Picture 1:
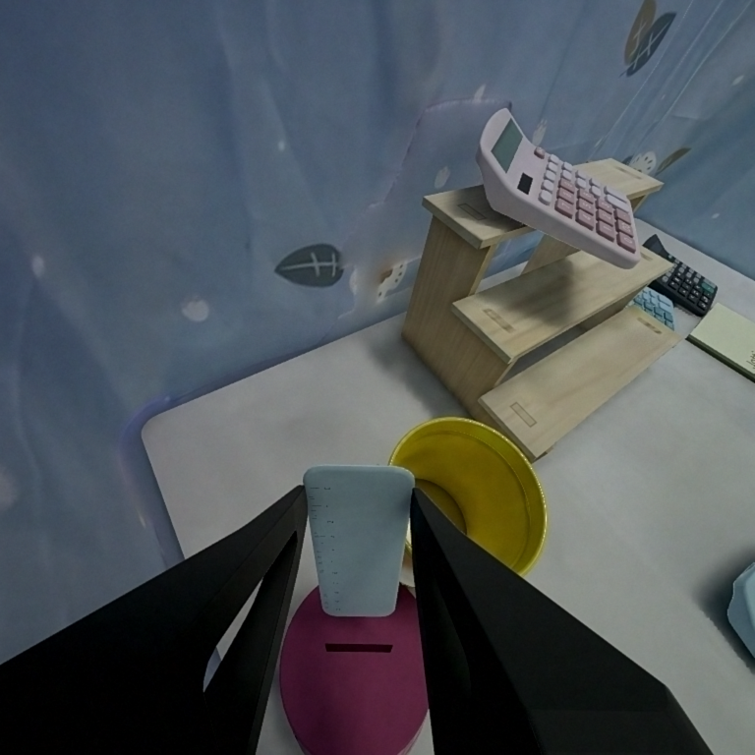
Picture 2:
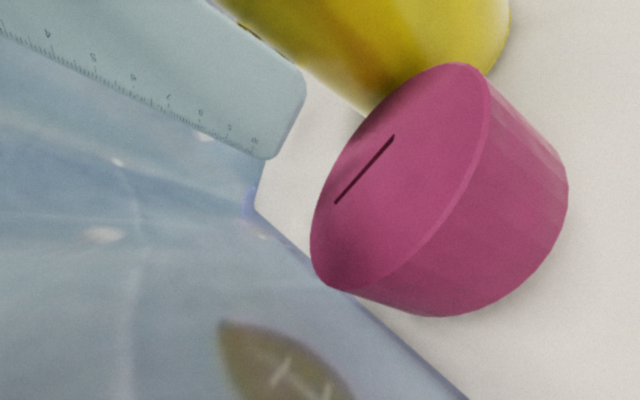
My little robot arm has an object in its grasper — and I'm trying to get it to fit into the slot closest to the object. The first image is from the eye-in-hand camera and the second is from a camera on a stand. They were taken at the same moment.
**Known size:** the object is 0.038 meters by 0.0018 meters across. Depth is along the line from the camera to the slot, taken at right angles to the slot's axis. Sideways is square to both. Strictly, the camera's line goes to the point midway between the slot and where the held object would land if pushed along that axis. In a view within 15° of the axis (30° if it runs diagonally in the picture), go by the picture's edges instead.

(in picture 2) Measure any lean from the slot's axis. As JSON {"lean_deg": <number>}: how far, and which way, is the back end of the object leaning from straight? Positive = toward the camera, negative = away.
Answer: {"lean_deg": 3}
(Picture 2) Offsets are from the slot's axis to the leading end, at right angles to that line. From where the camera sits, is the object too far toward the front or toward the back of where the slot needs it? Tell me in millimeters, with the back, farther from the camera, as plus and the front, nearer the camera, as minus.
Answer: +2.6 mm
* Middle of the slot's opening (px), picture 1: [358, 648]
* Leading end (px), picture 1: [358, 615]
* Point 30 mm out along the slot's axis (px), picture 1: [357, 624]
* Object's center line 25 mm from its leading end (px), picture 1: [358, 595]
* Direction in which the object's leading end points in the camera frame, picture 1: [-0.03, 0.83, 0.56]
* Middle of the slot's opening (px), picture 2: [359, 175]
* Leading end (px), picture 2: [290, 130]
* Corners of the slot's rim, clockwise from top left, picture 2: [393, 133], [396, 138], [333, 207], [333, 201]
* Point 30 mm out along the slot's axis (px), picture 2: [296, 138]
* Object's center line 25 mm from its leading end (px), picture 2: [222, 91]
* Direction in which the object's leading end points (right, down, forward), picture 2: [0.85, 0.39, 0.34]
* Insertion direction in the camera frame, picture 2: [0.86, 0.42, 0.29]
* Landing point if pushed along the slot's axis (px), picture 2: [359, 170]
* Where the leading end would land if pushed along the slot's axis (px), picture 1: [359, 641]
